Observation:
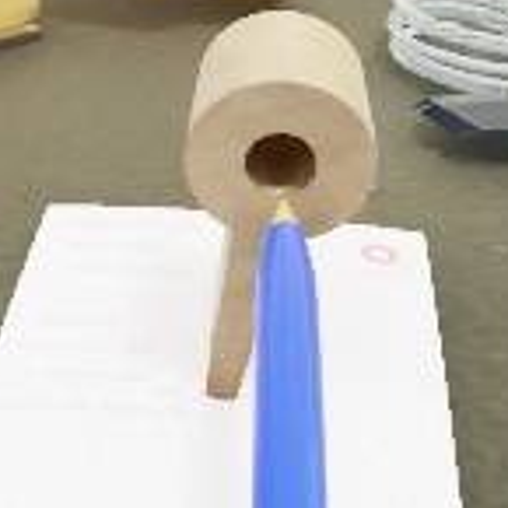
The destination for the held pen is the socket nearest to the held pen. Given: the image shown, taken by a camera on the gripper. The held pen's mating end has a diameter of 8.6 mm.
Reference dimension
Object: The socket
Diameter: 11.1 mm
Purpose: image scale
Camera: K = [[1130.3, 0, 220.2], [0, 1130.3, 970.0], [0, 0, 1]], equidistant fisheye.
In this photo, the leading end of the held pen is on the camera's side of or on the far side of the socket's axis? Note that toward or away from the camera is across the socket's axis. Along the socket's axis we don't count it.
far side
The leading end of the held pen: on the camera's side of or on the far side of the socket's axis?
far side
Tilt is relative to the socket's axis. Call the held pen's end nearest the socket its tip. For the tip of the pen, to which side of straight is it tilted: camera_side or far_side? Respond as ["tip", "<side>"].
["tip", "camera_side"]
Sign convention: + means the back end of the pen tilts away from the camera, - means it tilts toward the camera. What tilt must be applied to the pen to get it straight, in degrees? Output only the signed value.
-6.4
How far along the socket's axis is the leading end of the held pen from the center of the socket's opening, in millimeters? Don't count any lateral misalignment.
0.3 mm
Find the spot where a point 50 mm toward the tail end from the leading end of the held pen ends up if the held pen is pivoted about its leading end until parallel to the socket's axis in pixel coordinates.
[282, 367]
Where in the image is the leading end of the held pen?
[283, 202]
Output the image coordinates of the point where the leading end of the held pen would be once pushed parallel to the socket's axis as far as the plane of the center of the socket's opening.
[283, 201]
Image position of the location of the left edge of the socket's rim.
[243, 164]
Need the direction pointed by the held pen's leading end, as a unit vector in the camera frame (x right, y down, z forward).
[0.03, -0.94, 0.34]
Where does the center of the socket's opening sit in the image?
[280, 164]
